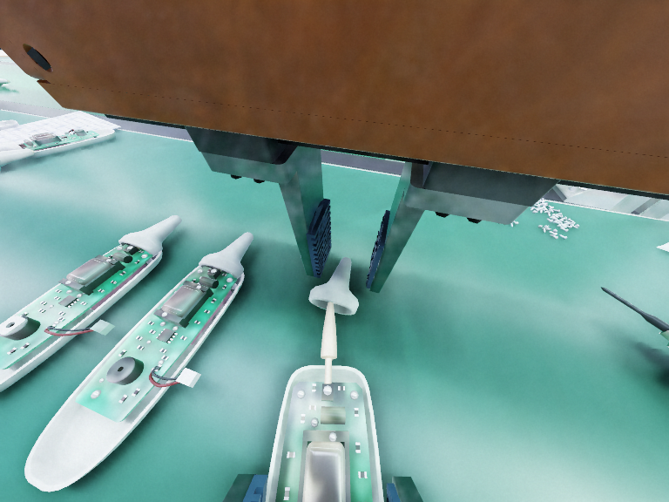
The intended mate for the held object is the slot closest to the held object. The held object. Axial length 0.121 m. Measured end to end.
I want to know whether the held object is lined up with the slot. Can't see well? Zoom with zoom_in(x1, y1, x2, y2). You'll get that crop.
zoom_in(280, 250, 380, 350)
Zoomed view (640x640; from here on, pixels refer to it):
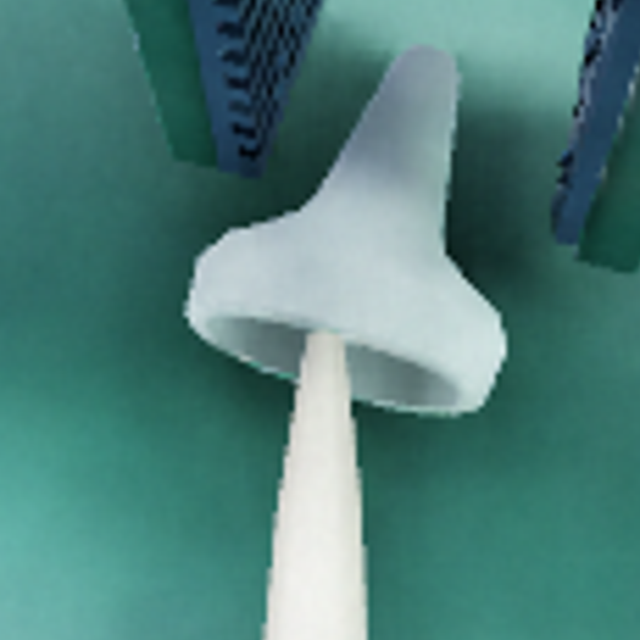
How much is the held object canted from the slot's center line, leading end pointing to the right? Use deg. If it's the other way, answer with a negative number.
-16
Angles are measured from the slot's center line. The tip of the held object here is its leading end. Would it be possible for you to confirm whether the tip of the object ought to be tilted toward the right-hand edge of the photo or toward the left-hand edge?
It ought to be tilted toward the right-hand edge.
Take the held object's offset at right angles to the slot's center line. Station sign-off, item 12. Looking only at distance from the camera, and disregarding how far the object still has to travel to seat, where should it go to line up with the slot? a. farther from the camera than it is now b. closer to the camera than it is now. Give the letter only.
a
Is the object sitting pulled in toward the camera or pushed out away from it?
Pulled in toward the camera, 6.8 mm.
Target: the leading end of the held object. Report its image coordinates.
[325, 339]
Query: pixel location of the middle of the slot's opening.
[331, 360]
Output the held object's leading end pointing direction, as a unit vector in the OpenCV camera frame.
[0.02, -0.75, 0.66]
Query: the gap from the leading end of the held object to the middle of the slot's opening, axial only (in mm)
1.8
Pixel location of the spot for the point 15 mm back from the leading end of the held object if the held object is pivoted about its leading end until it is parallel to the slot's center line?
[262, 525]
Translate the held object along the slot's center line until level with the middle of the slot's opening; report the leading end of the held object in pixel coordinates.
[331, 319]
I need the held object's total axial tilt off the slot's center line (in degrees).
16
